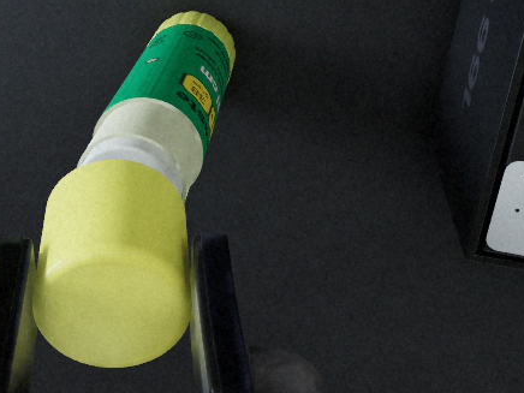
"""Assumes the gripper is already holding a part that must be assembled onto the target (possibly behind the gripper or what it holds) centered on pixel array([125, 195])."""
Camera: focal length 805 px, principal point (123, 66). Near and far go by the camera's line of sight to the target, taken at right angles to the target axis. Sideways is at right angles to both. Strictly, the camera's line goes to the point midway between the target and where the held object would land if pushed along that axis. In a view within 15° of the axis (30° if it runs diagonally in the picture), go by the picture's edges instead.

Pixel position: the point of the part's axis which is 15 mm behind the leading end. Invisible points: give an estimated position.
(113, 263)
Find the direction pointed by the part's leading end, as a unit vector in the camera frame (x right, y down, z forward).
[0.02, -0.46, 0.89]
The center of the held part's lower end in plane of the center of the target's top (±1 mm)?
no
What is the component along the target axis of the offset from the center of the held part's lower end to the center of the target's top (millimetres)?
9.9
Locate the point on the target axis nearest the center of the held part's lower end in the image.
(115, 216)
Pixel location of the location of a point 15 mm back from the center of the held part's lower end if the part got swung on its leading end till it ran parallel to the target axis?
(98, 253)
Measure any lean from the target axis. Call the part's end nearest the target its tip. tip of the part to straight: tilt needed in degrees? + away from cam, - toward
+3.0°
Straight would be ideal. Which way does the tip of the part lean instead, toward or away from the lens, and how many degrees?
Toward the lens, 3.0°
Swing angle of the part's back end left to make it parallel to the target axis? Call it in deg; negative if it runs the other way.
14.0
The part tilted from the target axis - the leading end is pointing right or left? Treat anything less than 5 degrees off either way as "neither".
left
